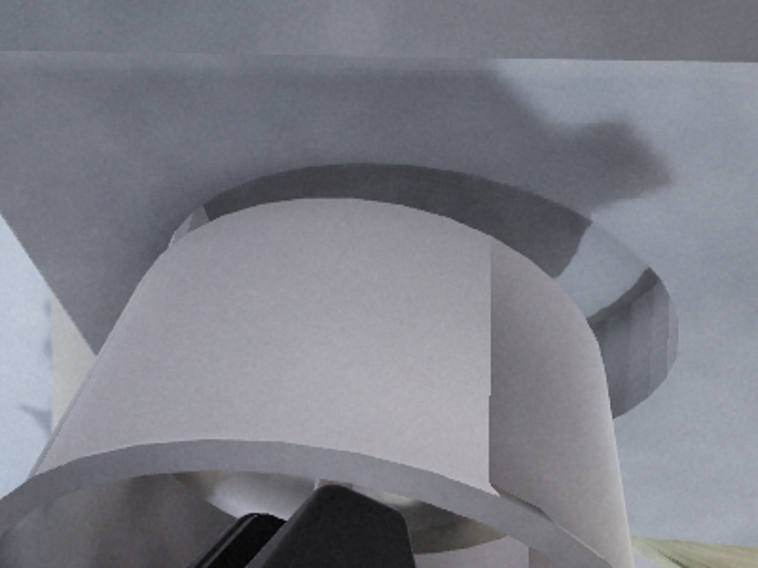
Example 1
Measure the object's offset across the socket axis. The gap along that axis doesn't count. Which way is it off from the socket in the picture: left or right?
Left

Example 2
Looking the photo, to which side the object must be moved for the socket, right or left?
Right

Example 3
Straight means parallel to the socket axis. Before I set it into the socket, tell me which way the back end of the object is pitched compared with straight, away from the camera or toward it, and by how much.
Toward the camera by 12°
